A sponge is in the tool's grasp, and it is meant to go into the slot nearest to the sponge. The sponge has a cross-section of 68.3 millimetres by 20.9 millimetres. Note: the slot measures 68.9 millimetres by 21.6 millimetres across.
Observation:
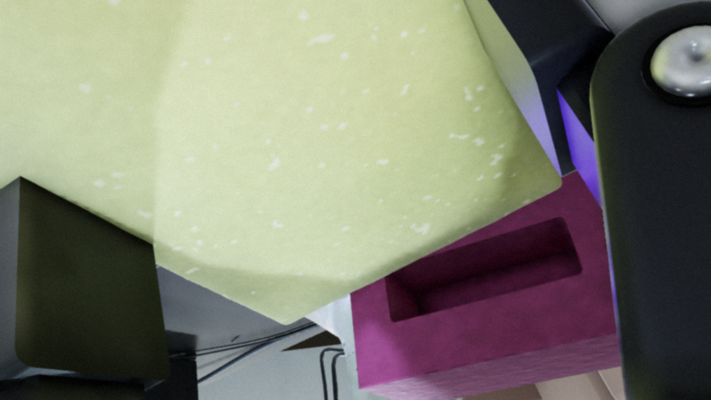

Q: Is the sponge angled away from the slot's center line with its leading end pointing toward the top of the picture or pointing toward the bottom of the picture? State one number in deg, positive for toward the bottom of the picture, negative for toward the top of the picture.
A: 1

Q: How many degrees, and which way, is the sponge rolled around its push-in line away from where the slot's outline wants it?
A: 11° counterclockwise.

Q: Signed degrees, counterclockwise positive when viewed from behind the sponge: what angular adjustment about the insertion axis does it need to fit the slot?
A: -11

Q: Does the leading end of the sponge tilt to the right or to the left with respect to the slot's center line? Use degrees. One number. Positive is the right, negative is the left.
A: -1

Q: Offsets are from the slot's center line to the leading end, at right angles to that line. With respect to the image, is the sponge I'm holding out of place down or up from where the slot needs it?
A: down

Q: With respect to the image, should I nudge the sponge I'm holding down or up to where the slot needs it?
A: up
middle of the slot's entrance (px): (474, 271)
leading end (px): (401, 226)
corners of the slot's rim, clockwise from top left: (383, 270), (563, 215), (584, 273), (390, 323)
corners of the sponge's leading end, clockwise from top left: (272, 255), (520, 120), (566, 189), (286, 329)
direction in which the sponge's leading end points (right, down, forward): [0.46, 0.45, 0.77]
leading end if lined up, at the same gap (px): (384, 173)
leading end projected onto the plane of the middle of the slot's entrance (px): (490, 312)
